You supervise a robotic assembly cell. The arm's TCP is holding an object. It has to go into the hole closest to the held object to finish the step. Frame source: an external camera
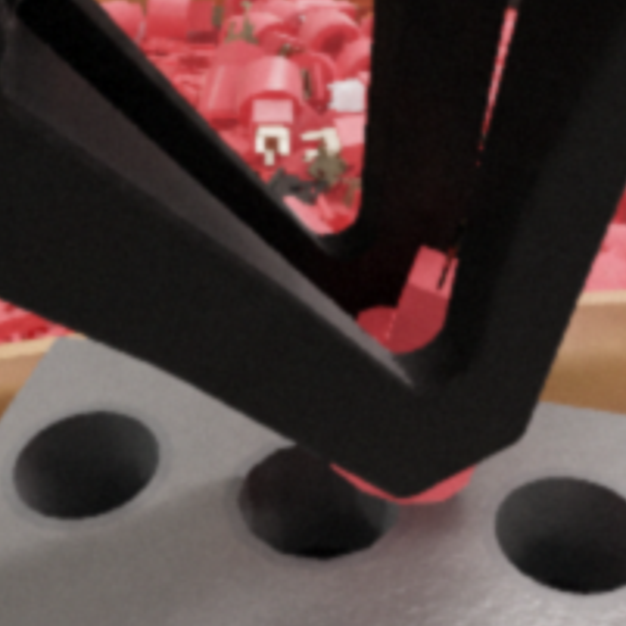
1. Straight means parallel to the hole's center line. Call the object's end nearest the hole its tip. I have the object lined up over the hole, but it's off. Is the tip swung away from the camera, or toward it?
Toward the camera.
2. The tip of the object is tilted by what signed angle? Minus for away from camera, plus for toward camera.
+6°
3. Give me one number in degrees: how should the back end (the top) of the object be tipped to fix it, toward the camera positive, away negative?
+6°
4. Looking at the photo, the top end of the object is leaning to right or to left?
right
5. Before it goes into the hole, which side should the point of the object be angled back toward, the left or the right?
It should be angled back toward the right.
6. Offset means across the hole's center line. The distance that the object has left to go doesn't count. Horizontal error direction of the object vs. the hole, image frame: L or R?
R
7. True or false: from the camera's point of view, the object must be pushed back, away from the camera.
False
